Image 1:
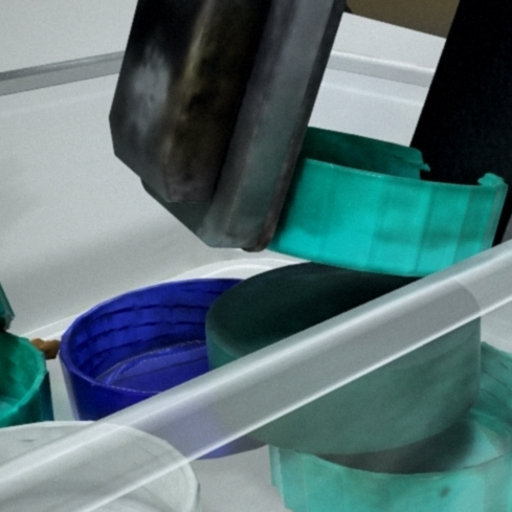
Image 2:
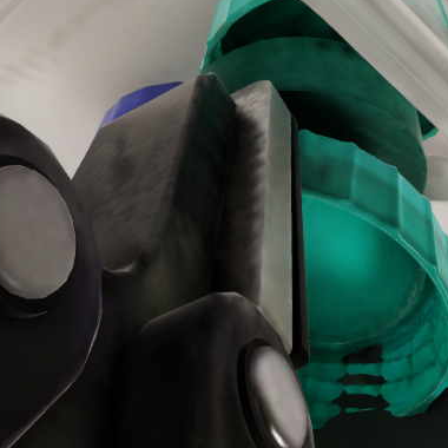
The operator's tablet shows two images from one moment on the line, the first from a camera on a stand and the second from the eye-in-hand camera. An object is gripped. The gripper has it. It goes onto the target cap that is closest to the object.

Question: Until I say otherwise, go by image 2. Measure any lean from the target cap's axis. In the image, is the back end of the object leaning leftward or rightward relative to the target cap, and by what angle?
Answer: Leftward, 9°

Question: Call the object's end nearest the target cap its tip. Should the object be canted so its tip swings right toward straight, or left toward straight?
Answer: Left

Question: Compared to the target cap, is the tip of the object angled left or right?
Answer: Right.

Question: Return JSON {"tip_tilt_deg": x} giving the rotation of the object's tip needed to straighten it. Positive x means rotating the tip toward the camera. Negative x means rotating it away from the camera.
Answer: {"tip_tilt_deg": 14}

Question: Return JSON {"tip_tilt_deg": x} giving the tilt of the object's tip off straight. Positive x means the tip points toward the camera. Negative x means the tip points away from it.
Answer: {"tip_tilt_deg": -14}
